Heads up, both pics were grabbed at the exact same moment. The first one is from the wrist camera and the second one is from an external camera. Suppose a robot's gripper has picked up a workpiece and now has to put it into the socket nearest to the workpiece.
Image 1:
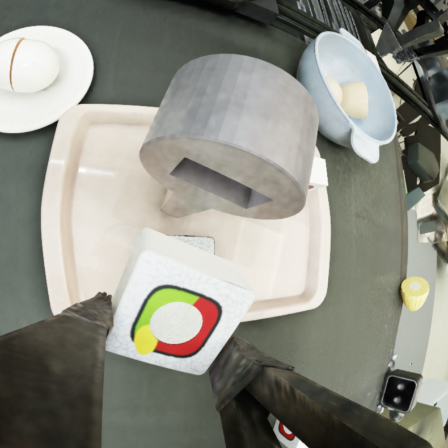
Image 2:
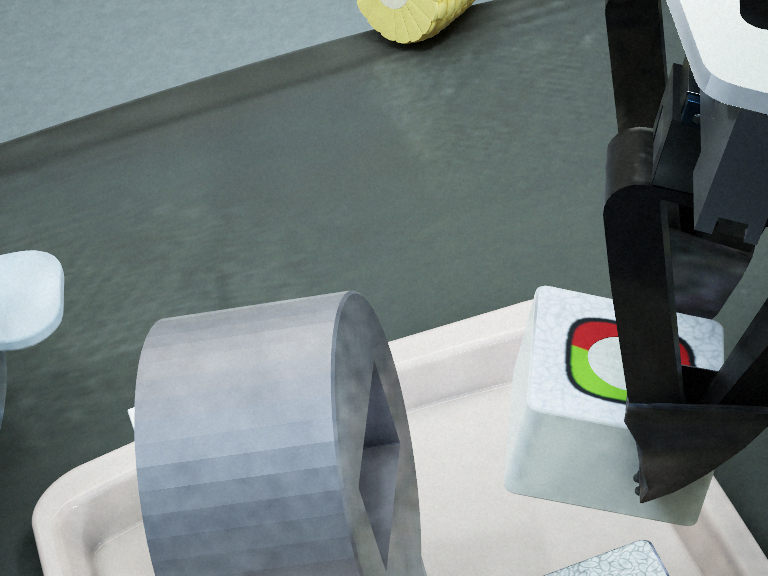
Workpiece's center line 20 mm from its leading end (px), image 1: (172, 308)
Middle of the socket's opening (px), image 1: (219, 186)
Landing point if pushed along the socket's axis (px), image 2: (354, 409)
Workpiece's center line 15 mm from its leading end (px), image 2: (597, 401)
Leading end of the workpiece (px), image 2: (519, 386)
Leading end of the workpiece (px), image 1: (198, 257)
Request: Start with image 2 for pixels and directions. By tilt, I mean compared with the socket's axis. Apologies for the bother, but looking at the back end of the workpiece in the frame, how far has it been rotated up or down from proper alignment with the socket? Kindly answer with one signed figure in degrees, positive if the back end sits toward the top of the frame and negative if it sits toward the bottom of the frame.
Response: -19°
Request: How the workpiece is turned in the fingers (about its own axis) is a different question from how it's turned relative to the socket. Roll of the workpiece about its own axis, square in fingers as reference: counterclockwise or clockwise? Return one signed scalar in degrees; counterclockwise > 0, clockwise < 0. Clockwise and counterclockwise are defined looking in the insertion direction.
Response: +1
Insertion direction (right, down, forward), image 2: [-0.97, 0.15, 0.20]
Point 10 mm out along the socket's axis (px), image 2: (429, 457)
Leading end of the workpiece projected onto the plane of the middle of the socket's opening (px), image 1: (228, 166)
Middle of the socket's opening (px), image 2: (380, 464)
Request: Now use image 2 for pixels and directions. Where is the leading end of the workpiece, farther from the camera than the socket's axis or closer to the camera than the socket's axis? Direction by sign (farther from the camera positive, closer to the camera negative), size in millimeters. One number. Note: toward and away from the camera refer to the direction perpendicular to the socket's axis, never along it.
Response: -16.2
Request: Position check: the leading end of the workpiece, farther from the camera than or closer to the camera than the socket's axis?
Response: Closer
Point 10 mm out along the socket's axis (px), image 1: (212, 208)
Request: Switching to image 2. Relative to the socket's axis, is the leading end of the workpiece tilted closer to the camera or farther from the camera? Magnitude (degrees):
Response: 16° closer
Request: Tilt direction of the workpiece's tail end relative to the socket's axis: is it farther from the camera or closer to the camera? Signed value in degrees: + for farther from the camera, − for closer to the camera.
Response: +16
